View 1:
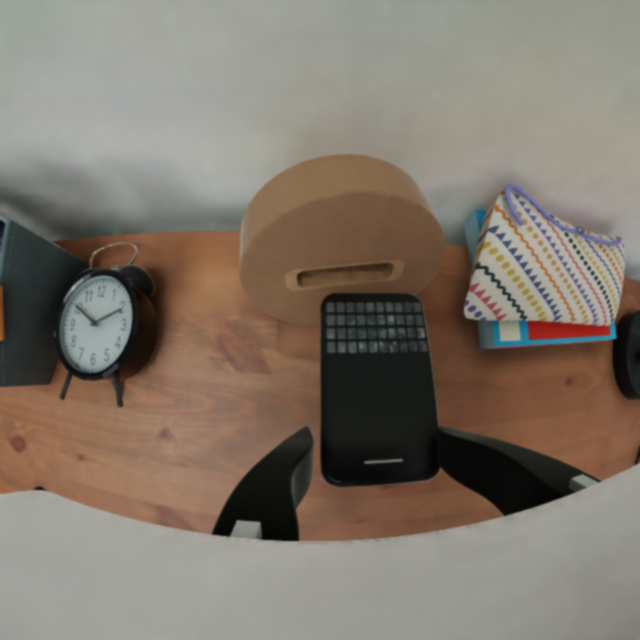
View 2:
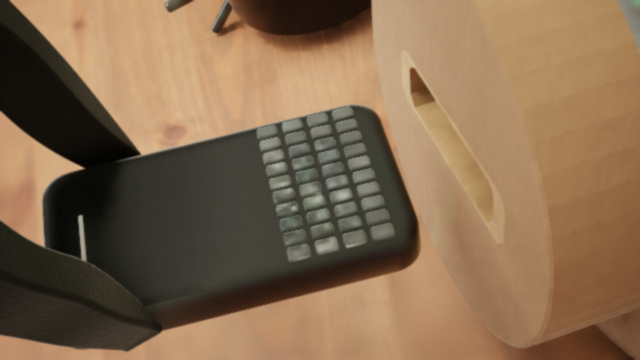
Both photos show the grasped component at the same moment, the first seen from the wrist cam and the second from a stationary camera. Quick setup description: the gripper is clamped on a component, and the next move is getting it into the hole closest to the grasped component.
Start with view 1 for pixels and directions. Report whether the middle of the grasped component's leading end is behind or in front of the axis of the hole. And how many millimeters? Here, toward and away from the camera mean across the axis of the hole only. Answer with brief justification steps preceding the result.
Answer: View 1: leading end at [370, 297], hole at [345, 275]
View 2: leading end at [400, 177], hole at [449, 141]
Let g be the gap along the axis, d the offset away from view 1's camera, and s the offset to the right in view 1
s ≈ 11.2 mm
In view 1 it looks 15.1 mm out along the axis: 0.81 g + 0.59 d - 0.02 s = 15.1
In view 2 it looks 5.4 mm across the axis (down is positive): 0.83 d + 0.55 s = 5.4
Solving: g = 19.6 mm, d = -0.9 mm
Answer: in front, 0.9 mm
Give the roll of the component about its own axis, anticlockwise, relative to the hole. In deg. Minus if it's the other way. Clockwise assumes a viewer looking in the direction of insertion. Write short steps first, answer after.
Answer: Across its leading end, its midline runs from [327, 296] to [412, 297]
Matched to the hole, that would run from [327, 296] to [412, 297]
So it's rolled about 0°
Answer: 0
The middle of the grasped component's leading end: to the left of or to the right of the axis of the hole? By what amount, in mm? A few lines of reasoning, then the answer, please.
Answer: Leading end at [370, 297], hole at [345, 275]
Gap along the axis ≈ 19.7 mm
Pushed straight in, it lands at [363, 269]
Its miss has a component of 18.6 px to the right
Scale that way ≈ 1.66 px/mm
Offset = 18.6 / 1.66 = 11.2 mm
Answer: right, 11.2 mm
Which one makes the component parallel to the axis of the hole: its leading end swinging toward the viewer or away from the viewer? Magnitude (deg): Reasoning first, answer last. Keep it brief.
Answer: If it were straight, the component would be seen about 59° from end-on
It's seen about 60° from end-on
Its back end leans 60 - 59 = 1° away from the viewer, so its leading end points toward the viewer
Answer: away, 1°
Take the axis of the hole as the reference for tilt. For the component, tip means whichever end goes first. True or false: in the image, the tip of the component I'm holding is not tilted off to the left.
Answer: True
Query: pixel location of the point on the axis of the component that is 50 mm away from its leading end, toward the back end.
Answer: [377, 383]
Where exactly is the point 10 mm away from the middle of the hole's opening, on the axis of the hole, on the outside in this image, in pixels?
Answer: [348, 288]
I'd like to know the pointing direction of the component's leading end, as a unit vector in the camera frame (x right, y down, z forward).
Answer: [0.00, -0.89, 0.45]
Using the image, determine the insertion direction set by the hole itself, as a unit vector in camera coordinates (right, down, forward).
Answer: [-0.13, -0.86, 0.48]
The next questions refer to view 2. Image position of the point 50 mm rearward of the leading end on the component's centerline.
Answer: [226, 220]
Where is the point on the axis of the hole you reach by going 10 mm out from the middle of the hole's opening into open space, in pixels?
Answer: [417, 151]
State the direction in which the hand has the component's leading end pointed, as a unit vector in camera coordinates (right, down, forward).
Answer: [0.97, -0.24, 0.05]
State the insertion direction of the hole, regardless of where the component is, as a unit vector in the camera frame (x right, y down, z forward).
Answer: [0.94, -0.29, 0.17]
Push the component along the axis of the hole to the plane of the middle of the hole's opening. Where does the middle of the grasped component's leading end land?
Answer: [464, 156]
